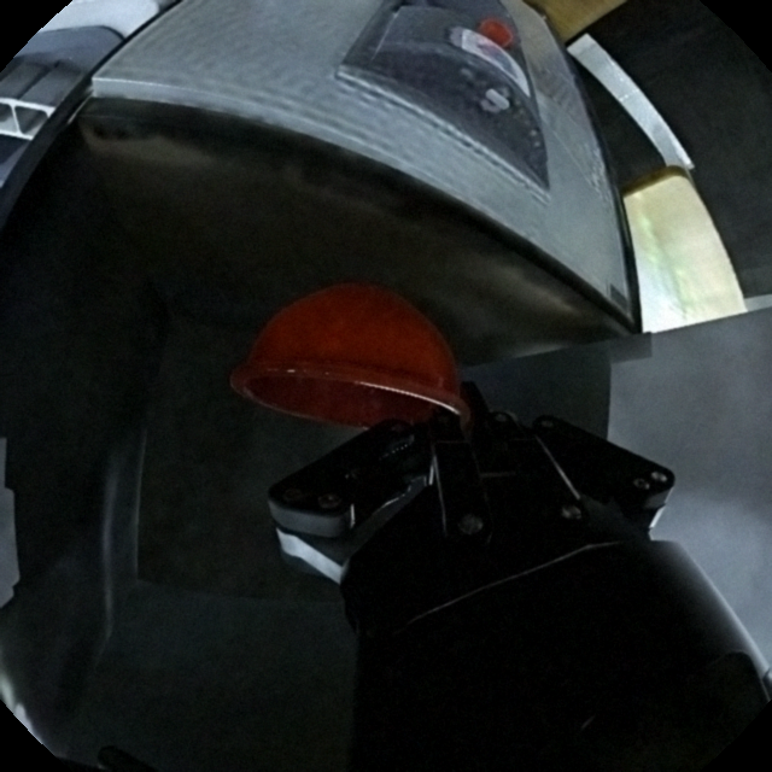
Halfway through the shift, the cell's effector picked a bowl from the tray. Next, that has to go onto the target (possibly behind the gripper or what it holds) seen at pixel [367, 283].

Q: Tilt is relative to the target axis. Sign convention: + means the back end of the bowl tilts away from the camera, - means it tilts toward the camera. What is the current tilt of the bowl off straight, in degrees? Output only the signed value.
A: -6

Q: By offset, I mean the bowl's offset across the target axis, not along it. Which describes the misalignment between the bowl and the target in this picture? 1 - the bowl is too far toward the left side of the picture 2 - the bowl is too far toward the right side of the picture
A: 2

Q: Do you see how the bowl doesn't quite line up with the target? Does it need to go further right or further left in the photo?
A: It needs to go further left.

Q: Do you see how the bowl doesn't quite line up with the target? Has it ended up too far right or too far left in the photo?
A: It's ended up too far right.
